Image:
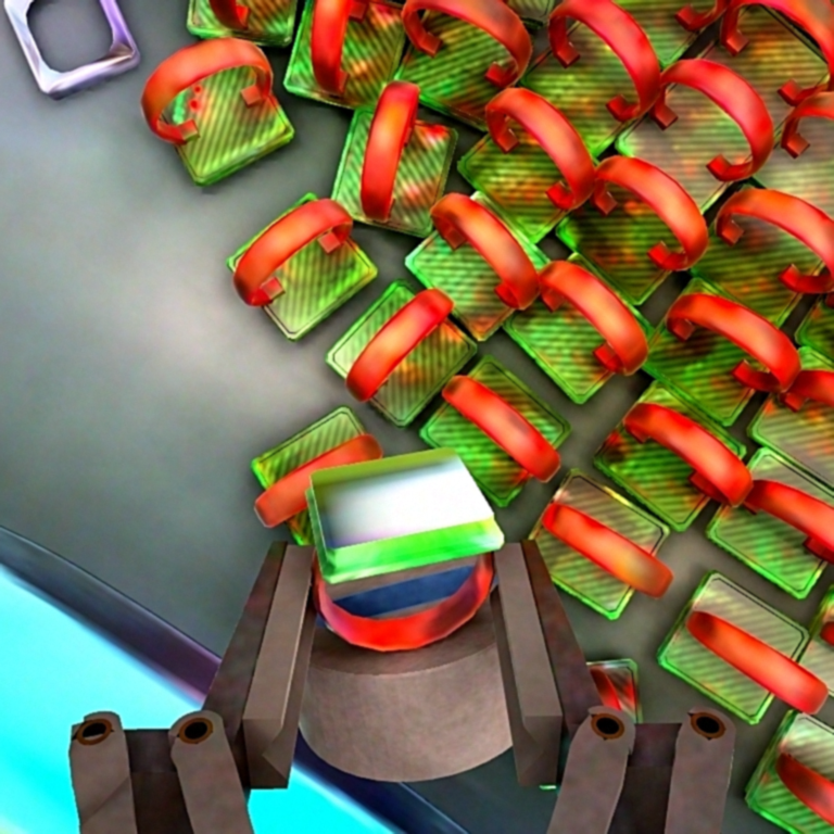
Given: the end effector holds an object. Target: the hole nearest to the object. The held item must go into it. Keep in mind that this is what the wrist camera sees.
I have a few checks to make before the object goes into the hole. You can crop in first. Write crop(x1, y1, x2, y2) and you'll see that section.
crop(190, 404, 620, 834)
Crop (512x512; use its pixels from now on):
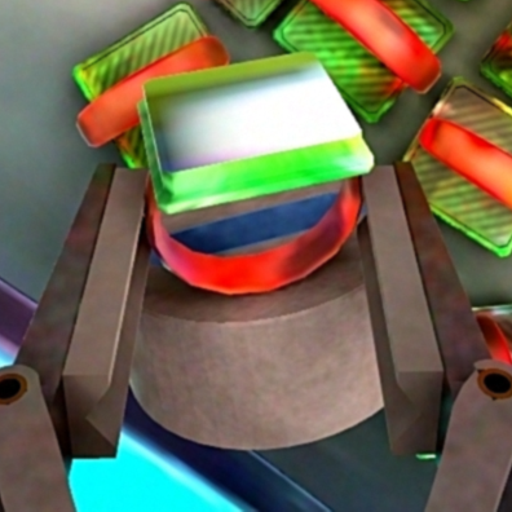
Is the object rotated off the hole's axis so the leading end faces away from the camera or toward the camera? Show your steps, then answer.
If it were straight, the object would be seen about 57° from end-on
It's seen about 48° from end-on
Its rear end leans 57 - 48 = 9° toward the camera, so its leading end points away from the camera
Final answer: away
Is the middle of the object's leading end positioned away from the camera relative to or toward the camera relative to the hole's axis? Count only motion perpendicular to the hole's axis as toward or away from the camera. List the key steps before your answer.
Leading end at (262, 277), hole at (257, 226)
Gap along the axis ≈ 1.1 mm
Pushed straight in, it lands at (263, 281)
Its miss has a component of 55.6 px toward the camera
Scale that way ≈ 2.15 px/mm
Offset = 55.6 / 2.15 = 25.9 mm
Final answer: toward
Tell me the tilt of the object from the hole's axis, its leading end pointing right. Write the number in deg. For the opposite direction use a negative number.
-3
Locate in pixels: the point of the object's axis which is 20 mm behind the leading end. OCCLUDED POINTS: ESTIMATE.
(255, 210)
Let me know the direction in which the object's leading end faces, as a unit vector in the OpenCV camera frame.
[0.07, 0.90, 0.44]
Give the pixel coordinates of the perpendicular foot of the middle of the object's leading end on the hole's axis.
(257, 222)
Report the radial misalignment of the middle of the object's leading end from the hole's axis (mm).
25.8
